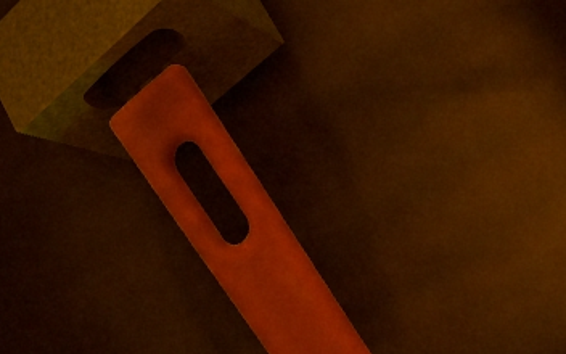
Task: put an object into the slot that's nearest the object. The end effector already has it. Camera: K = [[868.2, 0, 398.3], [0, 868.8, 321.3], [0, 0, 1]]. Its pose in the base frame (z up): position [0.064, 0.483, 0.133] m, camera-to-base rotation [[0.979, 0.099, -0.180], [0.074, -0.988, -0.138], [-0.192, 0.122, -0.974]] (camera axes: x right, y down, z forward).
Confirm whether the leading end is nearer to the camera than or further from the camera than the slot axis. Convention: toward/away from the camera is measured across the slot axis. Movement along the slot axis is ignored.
nearer
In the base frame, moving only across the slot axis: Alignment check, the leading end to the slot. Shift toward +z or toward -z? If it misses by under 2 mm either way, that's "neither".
-z
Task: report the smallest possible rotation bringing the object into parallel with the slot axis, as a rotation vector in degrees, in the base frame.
[-9, -7, -1]
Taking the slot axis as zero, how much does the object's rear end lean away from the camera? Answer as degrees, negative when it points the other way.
10.4
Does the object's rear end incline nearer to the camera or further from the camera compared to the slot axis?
further
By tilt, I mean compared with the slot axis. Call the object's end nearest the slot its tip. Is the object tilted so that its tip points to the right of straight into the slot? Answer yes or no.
no
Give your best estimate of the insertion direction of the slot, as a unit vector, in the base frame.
[-0.60, 0.77, -0.20]
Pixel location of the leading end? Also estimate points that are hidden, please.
(142, 91)
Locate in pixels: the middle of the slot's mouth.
(133, 69)
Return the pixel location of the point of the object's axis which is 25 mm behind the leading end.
(204, 183)
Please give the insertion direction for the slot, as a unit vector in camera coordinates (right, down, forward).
[-0.49, -0.85, 0.20]
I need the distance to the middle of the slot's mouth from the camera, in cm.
22.1 cm
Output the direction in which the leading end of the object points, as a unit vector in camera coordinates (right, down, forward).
[-0.55, -0.83, 0.01]
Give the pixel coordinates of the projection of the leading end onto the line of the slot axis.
(153, 104)
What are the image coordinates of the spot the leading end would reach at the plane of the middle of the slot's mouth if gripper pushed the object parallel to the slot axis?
(122, 54)
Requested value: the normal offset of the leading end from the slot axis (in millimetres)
7.1
